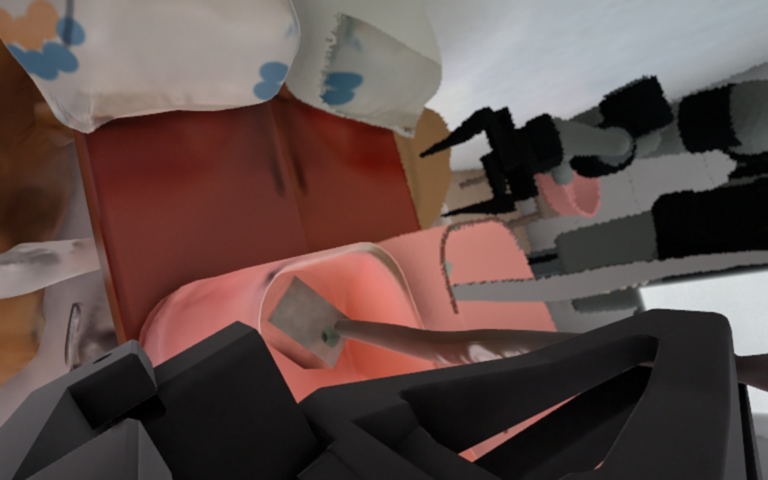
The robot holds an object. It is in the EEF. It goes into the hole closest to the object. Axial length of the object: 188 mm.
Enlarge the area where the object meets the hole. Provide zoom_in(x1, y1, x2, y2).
zoom_in(300, 280, 400, 380)
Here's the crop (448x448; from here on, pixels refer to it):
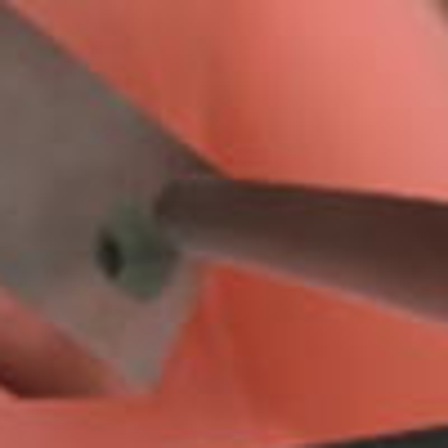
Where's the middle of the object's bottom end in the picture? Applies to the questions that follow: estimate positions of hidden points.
(186, 212)
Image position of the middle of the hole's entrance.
(138, 250)
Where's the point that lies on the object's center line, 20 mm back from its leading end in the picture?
(278, 229)
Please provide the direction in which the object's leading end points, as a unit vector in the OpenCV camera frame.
[-0.52, 0.09, 0.85]
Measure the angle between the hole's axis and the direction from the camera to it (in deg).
34
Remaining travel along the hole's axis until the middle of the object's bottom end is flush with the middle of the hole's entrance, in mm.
6.9 mm
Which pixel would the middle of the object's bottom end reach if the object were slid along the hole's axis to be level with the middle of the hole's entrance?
(150, 218)
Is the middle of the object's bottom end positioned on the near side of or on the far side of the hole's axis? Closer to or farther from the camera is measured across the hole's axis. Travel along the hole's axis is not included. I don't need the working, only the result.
far side
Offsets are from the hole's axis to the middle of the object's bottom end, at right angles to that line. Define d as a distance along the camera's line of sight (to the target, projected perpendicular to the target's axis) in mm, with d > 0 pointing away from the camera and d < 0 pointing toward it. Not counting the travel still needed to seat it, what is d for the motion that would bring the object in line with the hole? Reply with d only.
-2.0
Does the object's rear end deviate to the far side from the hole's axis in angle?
no
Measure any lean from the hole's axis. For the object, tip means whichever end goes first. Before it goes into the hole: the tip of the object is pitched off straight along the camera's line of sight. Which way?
Away from the lens
